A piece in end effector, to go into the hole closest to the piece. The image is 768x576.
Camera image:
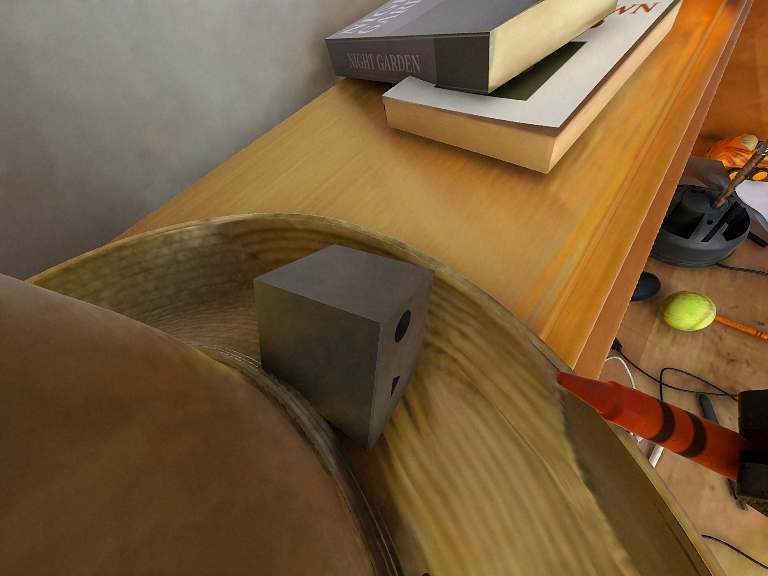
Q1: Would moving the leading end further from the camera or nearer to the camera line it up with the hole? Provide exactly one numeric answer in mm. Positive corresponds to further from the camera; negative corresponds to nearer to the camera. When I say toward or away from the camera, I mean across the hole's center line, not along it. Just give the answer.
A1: 1

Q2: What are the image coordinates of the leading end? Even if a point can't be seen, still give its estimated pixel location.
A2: (557, 376)

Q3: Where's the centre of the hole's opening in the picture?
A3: (403, 326)

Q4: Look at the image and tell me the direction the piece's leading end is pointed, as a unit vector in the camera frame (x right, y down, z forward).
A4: [-0.86, -0.37, 0.34]

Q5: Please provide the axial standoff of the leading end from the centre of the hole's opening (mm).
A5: 35 mm

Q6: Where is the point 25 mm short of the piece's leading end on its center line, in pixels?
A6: (704, 442)

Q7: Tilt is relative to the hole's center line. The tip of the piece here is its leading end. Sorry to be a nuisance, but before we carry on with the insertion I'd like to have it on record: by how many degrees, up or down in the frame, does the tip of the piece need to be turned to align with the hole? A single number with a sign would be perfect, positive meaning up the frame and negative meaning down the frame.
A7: -6°

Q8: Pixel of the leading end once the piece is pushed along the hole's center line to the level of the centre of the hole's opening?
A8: (403, 324)

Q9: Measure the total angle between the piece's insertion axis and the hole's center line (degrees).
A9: 6°
